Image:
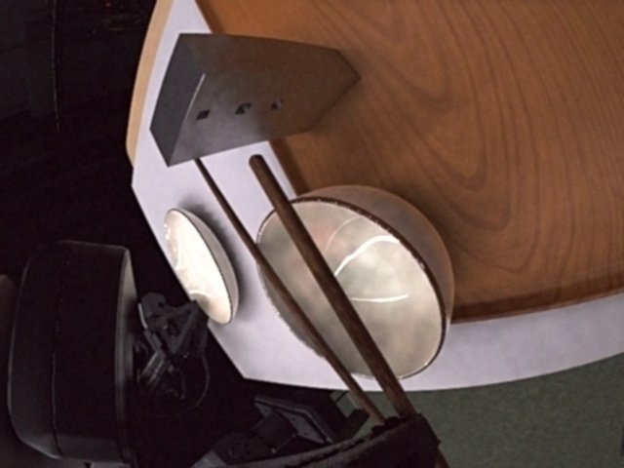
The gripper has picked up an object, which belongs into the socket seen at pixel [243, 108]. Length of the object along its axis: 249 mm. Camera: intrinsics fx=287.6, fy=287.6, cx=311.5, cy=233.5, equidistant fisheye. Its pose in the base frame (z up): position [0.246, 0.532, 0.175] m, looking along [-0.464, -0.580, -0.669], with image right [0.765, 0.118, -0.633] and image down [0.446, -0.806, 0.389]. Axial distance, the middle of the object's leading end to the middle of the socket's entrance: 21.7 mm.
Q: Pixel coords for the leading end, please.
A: (254, 158)

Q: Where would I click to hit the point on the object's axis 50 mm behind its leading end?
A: (311, 255)

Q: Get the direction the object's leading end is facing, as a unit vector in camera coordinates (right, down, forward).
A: [-0.50, -0.82, 0.29]

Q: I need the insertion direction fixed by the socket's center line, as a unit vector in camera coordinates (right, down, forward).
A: [-0.54, -0.84, 0.02]

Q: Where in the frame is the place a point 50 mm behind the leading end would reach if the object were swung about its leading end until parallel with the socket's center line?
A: (316, 256)

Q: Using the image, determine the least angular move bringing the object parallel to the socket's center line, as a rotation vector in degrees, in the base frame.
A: [7, 9, -11]

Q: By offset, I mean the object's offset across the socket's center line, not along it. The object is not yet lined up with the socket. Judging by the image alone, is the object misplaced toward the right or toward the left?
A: Toward the left

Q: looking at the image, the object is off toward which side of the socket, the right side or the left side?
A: the left side

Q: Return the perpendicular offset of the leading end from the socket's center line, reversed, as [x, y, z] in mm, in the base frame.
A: [5.1, 6.7, -2.5]

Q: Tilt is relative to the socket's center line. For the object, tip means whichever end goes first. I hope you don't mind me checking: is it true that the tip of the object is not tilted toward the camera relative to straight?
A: Yes

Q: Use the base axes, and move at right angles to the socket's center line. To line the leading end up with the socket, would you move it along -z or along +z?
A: -z

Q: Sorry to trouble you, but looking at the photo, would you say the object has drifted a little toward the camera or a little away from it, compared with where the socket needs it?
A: away

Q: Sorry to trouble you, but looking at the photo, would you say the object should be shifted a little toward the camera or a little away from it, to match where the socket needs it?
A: toward

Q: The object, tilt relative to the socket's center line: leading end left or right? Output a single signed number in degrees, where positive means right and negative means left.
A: 1

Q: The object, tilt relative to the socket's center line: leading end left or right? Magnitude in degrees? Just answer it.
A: Right, 1°

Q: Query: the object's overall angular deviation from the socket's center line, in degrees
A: 16°
